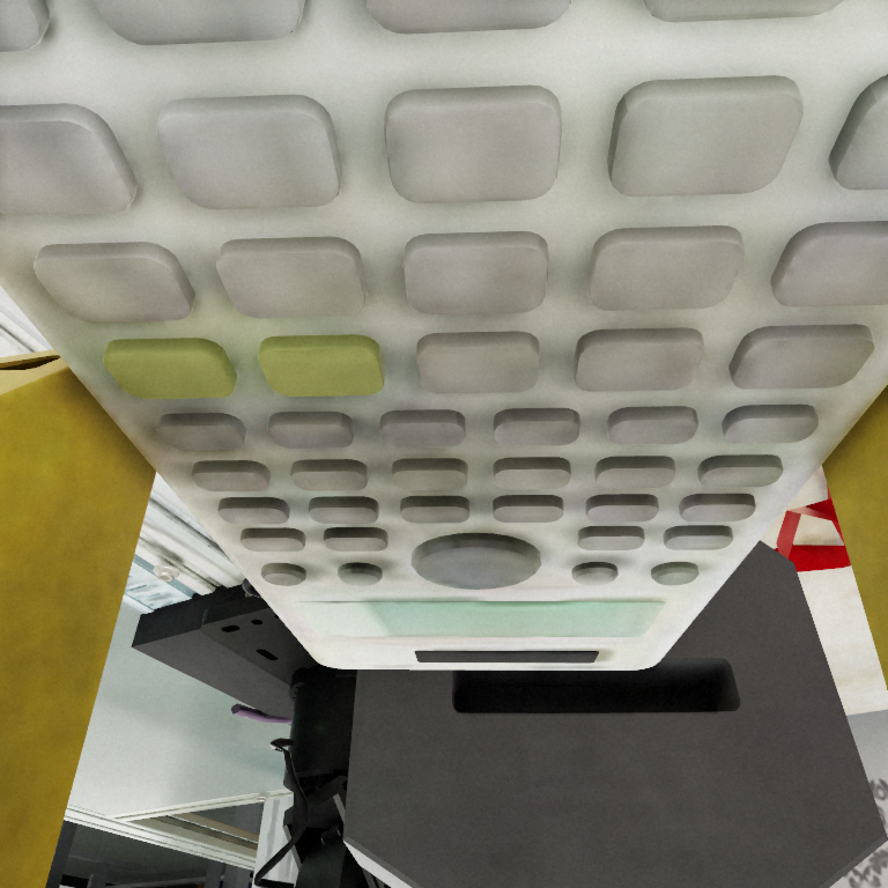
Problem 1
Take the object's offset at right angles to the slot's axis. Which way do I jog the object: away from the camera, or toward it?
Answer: away
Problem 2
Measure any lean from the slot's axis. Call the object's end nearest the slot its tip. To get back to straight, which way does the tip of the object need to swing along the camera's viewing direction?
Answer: Toward the camera
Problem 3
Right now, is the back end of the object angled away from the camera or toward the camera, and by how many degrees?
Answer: Toward the camera, 9 degrees
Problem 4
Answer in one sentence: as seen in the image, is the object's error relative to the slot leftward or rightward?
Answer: Its error is leftward.
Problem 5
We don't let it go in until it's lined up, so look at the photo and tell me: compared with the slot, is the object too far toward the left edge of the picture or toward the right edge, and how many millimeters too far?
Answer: Toward the left edge, 29.3 mm
